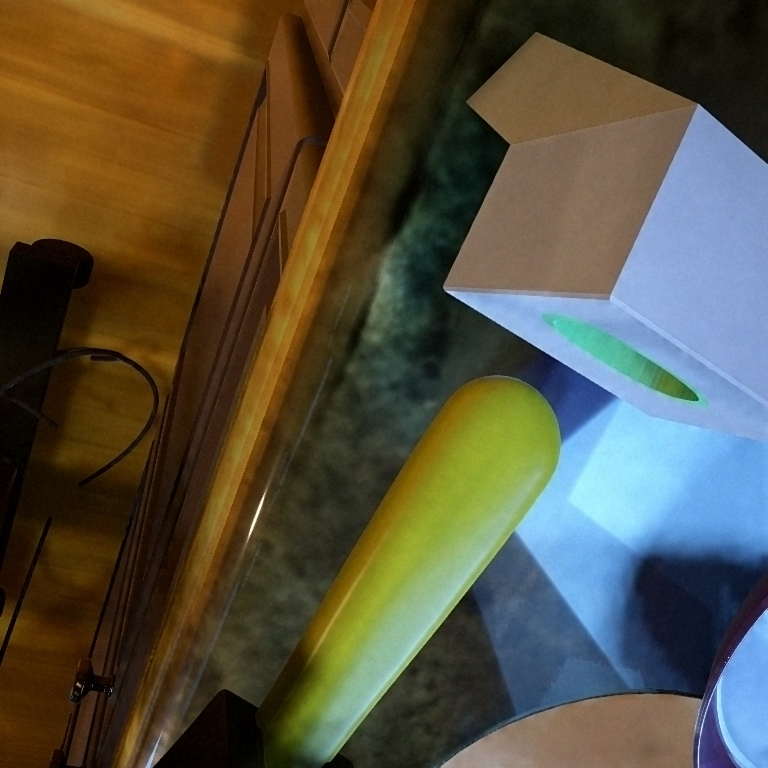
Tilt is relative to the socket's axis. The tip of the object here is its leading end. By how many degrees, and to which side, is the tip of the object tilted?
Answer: 9.8° to the right
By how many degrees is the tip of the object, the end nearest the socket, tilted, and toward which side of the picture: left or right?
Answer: 9.8° to the right
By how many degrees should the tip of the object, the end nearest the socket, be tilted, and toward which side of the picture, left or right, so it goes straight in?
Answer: 9.8° to the left
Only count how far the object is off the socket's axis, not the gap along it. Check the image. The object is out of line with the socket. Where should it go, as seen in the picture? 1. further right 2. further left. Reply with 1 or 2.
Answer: 1
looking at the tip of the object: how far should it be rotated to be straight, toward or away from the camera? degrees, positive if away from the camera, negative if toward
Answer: -3.1°
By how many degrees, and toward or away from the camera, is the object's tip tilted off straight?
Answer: 3.1 degrees, away from the camera.
